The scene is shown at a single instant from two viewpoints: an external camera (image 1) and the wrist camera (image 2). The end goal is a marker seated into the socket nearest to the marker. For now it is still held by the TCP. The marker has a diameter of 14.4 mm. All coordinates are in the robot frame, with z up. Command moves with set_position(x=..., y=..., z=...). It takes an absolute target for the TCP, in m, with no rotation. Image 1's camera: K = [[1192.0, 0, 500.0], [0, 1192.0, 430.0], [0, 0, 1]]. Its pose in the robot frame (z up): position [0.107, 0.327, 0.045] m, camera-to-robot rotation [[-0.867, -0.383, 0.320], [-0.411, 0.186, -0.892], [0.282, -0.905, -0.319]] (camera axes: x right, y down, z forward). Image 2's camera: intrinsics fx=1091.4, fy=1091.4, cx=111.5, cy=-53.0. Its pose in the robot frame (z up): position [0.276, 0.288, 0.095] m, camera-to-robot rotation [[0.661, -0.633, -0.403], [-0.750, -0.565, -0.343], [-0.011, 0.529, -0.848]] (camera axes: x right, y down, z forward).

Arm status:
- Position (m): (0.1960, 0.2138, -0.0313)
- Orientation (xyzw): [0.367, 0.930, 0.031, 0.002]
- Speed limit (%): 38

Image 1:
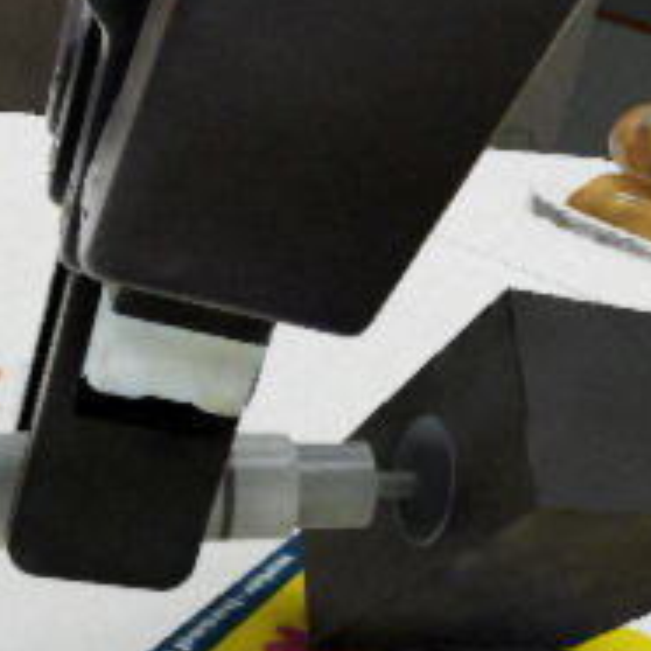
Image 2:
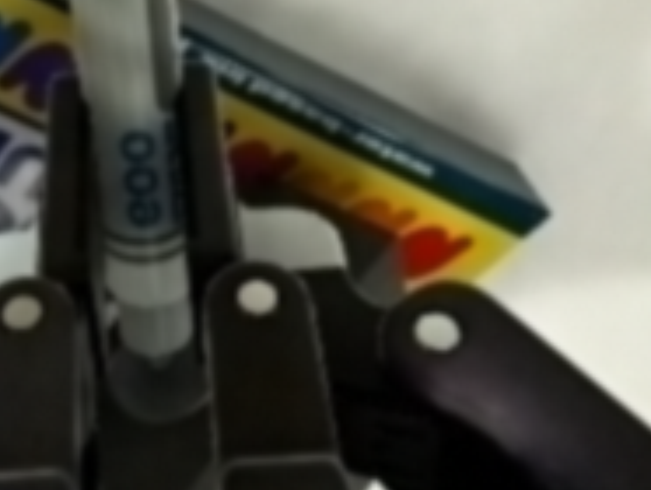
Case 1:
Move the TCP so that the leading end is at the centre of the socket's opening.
set_position(x=0.1959, y=0.2130, z=-0.0309)
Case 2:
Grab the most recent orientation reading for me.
[0.367, 0.930, 0.031, 0.002]
